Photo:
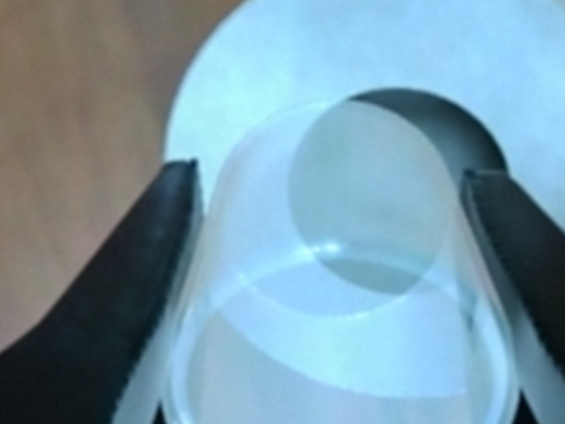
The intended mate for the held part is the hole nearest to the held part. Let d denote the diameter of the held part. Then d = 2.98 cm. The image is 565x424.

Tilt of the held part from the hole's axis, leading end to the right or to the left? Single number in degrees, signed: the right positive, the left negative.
-9.2
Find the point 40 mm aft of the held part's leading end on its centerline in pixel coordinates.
(340, 390)
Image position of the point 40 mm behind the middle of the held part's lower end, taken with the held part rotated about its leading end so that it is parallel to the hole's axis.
(258, 393)
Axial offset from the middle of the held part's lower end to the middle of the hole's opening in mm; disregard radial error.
13.8 mm
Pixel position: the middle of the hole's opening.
(398, 195)
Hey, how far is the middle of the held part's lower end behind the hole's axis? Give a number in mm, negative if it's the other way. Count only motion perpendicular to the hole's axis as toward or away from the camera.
-0.5
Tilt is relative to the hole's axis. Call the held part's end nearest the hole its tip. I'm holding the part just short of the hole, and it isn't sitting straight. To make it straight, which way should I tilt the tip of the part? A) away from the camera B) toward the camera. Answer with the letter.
B
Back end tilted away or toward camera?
toward
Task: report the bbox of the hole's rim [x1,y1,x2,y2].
[287, 87, 512, 295]
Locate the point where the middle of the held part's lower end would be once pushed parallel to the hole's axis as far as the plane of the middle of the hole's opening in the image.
(350, 176)
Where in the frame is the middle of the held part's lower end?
(334, 215)
